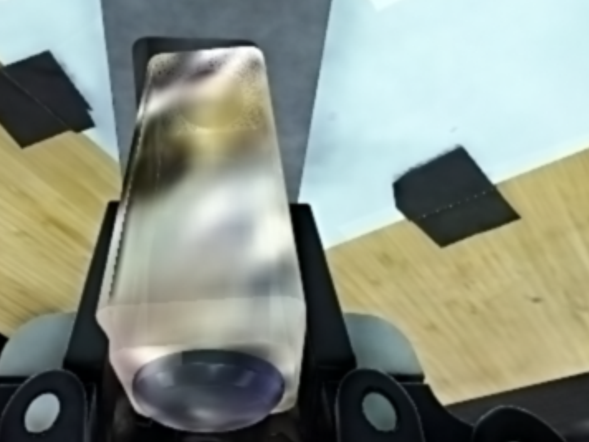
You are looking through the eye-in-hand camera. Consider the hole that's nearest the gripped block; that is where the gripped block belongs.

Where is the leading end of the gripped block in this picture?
[210, 92]
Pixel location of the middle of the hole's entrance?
[195, 89]
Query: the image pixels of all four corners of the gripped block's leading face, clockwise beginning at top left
[146, 53], [262, 43], [267, 126], [165, 134]
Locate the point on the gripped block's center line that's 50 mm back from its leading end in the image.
[209, 235]
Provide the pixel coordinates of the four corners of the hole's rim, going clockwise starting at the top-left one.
[130, 36], [261, 40], [253, 135], [138, 132]
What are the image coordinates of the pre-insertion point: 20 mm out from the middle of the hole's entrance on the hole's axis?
[191, 132]
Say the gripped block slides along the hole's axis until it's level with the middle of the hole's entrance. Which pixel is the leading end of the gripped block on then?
[210, 87]
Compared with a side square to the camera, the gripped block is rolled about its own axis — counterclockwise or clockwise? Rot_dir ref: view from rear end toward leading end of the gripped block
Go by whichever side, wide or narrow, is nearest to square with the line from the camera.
Counterclockwise
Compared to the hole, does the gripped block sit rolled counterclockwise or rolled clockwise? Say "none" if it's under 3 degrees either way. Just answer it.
Counterclockwise
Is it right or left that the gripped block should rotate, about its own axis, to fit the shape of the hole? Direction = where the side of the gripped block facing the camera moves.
Right
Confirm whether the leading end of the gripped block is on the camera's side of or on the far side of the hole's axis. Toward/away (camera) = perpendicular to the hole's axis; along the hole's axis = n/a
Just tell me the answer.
Camera's side
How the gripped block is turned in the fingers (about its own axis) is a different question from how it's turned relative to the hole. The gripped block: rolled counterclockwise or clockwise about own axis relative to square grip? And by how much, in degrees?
Counterclockwise, 8 degrees
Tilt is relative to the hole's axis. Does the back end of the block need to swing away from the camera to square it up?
No
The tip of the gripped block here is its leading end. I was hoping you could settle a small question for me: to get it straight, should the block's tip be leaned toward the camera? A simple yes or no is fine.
No
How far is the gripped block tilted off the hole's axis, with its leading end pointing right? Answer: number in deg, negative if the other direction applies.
-2
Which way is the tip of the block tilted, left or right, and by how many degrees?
Left, 2 degrees
